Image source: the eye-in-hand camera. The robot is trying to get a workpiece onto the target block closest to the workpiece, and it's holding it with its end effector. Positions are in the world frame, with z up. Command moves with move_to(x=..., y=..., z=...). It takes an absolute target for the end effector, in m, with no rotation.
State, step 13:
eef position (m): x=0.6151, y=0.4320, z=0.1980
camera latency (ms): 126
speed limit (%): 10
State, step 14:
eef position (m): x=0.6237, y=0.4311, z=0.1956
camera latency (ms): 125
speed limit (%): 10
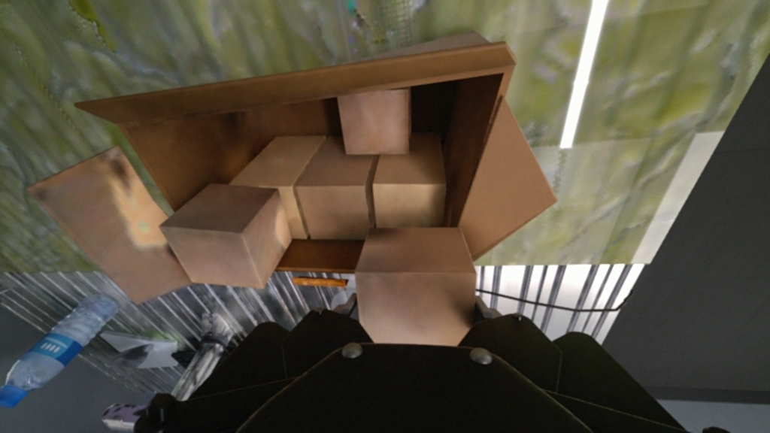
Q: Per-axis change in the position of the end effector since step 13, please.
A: x=0.0086, y=-0.0009, z=-0.0024

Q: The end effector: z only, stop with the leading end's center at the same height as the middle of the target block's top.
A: move_to(x=0.6237, y=0.4311, z=0.1486)

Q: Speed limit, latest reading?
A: 10%
